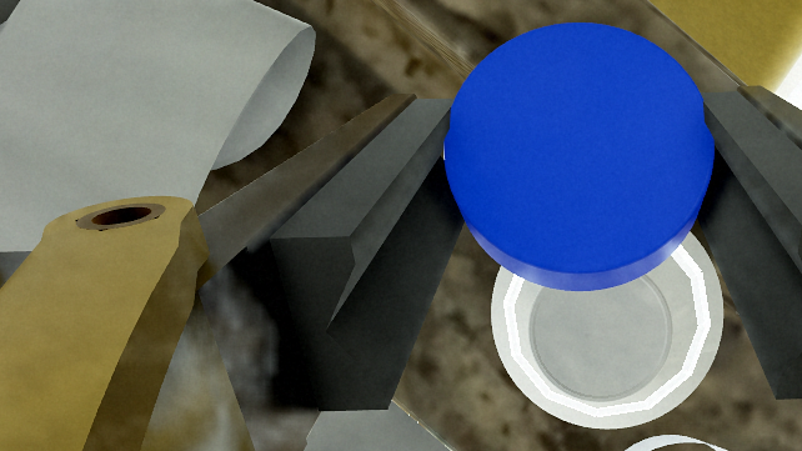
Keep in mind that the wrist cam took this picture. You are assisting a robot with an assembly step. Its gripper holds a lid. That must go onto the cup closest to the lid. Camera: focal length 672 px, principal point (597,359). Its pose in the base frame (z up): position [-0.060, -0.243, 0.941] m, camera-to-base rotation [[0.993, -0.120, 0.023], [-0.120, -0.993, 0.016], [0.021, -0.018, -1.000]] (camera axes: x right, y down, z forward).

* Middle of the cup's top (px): (607,313)
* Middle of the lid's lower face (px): (580,170)
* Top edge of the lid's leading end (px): (580,56)
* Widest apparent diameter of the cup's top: 208 px
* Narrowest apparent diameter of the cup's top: 203 px
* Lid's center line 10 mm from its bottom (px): (579,142)
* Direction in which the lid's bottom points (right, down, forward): [-0.01, 0.18, 0.98]
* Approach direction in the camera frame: [-0.02, 0.02, 1.00]

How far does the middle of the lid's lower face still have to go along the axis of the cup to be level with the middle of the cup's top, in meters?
Can't tell exactly when looking along the axis: about 0.0000 to 0.0130 m. A look from the side would help.
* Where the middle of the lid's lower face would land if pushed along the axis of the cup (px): (580,180)

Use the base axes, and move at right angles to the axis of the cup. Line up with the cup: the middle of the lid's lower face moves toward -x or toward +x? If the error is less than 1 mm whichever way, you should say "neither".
+x

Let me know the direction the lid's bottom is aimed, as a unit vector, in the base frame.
[-0.01, -0.16, -0.99]

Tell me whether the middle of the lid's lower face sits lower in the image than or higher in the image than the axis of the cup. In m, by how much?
0.0255 m higher

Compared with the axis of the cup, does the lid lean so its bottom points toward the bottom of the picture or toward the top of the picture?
Down

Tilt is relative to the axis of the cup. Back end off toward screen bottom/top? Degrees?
Toward screen top, 9°

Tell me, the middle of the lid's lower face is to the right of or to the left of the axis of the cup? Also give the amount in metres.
0.0052 m left

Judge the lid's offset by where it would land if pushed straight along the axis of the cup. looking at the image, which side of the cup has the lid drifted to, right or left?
left
